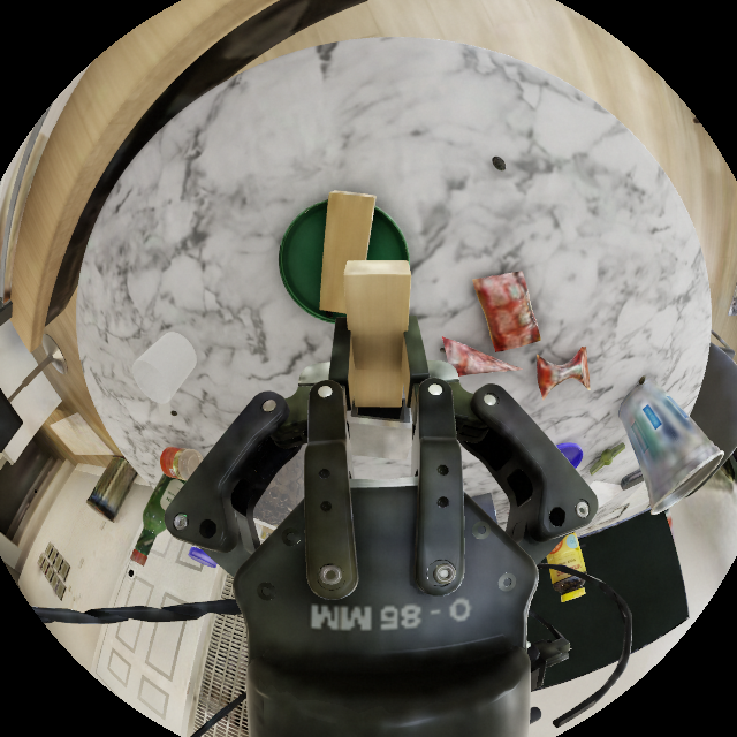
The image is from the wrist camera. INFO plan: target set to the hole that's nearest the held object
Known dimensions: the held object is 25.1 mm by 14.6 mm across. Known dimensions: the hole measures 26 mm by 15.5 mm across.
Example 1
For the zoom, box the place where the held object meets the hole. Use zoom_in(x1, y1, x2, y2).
zoom_in(310, 230, 530, 450)
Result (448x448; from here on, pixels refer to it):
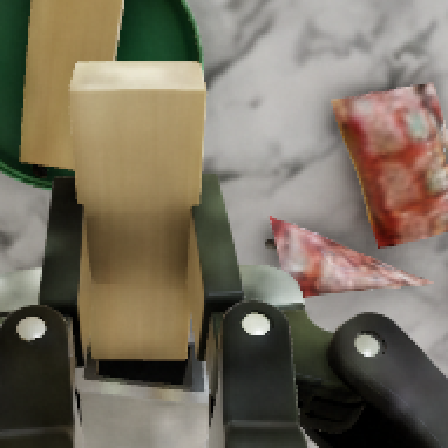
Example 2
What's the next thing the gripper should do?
Tilt the held object's back end 6° right and 8° away from the camera, pivoting on its leading end. Turn it 2° clockwise, as seen from its back end. Move the held object 3 mm right and 3 mm towards the camera. Then slide it straight in.
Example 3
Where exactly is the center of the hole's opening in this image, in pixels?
[145, 361]
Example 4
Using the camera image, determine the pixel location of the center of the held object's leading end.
[139, 339]
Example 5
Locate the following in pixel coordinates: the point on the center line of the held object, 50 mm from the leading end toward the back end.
[138, 185]
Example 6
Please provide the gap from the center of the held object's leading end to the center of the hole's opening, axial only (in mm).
5 mm
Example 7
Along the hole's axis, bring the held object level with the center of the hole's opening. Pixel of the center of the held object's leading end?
[137, 352]
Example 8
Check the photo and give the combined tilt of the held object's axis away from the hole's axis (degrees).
10°
